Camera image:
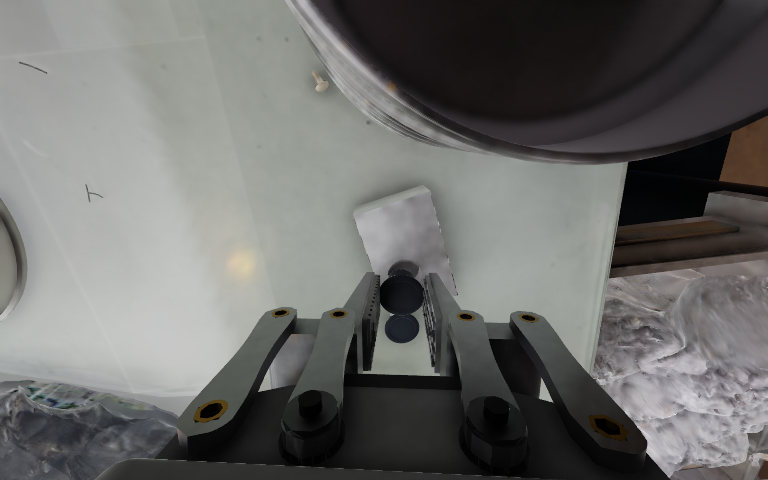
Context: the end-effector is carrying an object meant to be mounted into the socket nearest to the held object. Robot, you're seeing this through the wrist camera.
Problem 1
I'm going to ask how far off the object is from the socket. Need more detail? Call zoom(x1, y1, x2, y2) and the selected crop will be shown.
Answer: zoom(350, 220, 450, 320)
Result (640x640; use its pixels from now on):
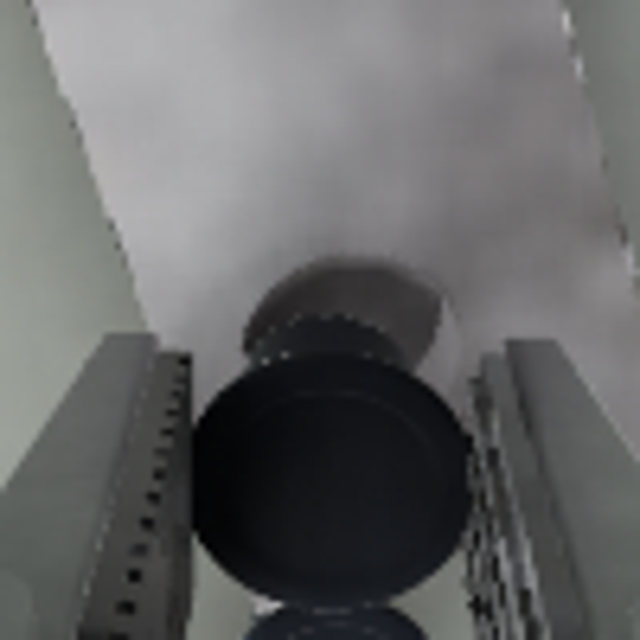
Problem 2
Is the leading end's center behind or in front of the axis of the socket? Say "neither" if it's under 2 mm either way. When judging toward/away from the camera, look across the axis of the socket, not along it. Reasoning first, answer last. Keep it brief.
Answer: Leading end at x=328, y=391, socket at x=350, y=354
Gap along the axis ≈ 11.4 mm
Pushed straight in, it lands at x=314, y=337
Its miss has a component of 25.4 px toward the viewer
Scale that way ≈ 9.18 px/mm
Offset = 25.4 / 9.18 = 2.8 mm
So: In front
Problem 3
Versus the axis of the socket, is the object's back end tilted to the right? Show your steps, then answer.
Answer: Leading end at x=328, y=391
10 mm back along its center line: x=328, y=447
If it were straight, that would be at x=340, y=444
The difference has a component of 13.1 px to the left
At about 11.46 px/mm, that's 13.1 / 11.46 = 1.1 mm
Its back end leans asin(1.1 / 10) = 6° that way, so its leading end points to the right
So: No
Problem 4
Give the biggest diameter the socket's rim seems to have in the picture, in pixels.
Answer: 219 px
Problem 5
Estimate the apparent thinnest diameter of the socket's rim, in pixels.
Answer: 195 px
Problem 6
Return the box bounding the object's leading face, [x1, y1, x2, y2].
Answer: [239, 312, 417, 468]
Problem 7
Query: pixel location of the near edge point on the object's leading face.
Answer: x=307, y=314
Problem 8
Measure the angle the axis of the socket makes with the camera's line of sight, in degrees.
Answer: 27°
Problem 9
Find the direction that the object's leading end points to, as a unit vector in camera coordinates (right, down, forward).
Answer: [0.05, -0.36, 0.93]
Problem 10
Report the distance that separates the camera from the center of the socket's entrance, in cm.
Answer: 18.7 cm
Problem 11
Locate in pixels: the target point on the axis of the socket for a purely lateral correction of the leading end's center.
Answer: x=365, y=409
